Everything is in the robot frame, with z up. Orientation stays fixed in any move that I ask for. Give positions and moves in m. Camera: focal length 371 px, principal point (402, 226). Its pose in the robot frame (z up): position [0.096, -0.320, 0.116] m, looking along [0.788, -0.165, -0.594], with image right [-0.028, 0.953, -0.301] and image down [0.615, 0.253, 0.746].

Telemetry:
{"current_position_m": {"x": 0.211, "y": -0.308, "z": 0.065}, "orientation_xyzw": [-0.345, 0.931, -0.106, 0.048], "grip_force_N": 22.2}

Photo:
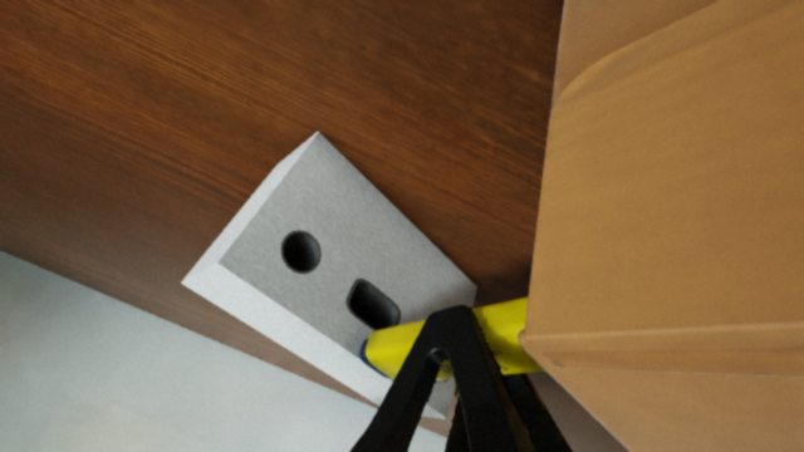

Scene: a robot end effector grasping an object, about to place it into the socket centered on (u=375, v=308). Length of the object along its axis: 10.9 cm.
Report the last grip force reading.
22.2 N
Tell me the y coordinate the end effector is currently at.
-0.308 m
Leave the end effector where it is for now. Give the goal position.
{"x": 0.211, "y": -0.308, "z": 0.065}
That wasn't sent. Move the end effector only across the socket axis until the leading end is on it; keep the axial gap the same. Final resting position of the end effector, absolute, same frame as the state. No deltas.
{"x": 0.207, "y": -0.312, "z": 0.045}
